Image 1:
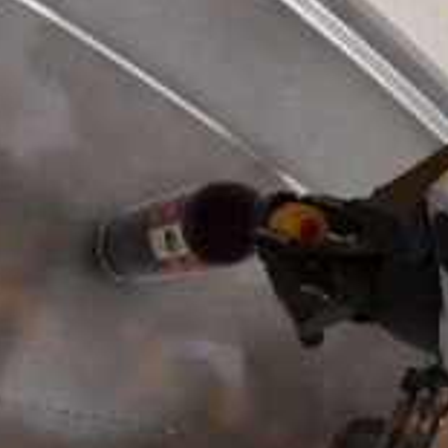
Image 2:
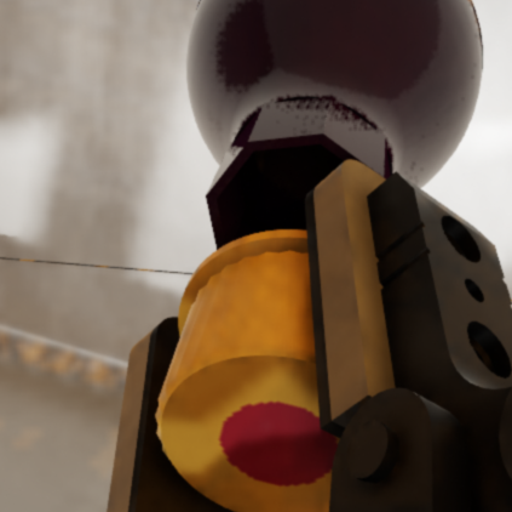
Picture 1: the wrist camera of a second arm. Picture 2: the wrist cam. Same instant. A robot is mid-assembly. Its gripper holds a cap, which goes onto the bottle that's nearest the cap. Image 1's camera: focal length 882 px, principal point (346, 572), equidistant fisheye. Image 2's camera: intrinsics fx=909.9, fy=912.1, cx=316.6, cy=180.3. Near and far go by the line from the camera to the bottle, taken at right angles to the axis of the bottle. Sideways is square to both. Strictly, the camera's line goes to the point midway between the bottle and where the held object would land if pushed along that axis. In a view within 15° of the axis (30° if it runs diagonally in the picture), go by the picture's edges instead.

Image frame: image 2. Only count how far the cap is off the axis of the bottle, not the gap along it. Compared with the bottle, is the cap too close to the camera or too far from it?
Too far
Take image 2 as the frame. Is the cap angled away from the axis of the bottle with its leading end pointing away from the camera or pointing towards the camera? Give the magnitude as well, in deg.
9 degrees towards
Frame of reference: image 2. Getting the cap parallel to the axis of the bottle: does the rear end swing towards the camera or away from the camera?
towards
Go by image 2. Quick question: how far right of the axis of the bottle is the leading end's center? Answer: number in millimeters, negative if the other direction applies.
3.0
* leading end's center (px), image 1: (291, 229)
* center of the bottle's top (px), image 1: (287, 211)
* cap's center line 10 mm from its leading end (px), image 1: (300, 230)
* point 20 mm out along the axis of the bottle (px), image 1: (306, 207)
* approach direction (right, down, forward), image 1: [-0.63, -0.21, 0.75]
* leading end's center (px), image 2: (301, 329)
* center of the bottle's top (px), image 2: (299, 221)
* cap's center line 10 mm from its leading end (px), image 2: (291, 383)
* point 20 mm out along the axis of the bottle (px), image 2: (283, 296)
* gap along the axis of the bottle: 7.4 mm
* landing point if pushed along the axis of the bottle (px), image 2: (306, 301)
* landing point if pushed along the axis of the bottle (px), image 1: (284, 230)
